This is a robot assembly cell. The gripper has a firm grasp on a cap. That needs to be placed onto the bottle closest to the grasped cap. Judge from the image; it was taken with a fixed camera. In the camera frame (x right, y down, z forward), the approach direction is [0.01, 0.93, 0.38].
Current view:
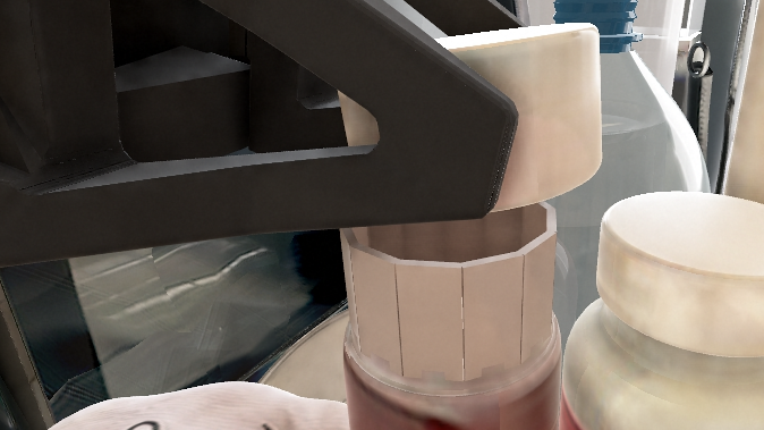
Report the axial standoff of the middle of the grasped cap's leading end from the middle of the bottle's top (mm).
4.6 mm
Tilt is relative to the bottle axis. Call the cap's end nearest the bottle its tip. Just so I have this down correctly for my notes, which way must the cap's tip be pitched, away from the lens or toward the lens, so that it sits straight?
Away
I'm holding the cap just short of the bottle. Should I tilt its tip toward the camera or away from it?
Away from the camera.
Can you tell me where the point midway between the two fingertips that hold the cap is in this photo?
(542, 128)
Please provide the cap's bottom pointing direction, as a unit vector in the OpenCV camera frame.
[0.12, 0.94, 0.33]
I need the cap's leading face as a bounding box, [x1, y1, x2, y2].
[358, 144, 601, 220]
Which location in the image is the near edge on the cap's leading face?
(482, 218)
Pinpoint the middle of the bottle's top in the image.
(449, 215)
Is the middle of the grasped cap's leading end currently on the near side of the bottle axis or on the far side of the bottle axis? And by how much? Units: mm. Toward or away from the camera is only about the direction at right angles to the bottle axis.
far side, 6.0 mm
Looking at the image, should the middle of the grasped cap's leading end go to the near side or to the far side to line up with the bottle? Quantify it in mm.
near side, 6.0 mm
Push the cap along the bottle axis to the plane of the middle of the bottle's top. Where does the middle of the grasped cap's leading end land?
(478, 200)
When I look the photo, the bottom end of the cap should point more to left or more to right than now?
left
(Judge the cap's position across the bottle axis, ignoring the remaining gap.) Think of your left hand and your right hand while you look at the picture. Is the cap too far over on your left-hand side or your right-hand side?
It's too far over on the right-hand side.
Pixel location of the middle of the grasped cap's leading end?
(478, 174)
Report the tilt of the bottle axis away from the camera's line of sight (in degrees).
67 deg
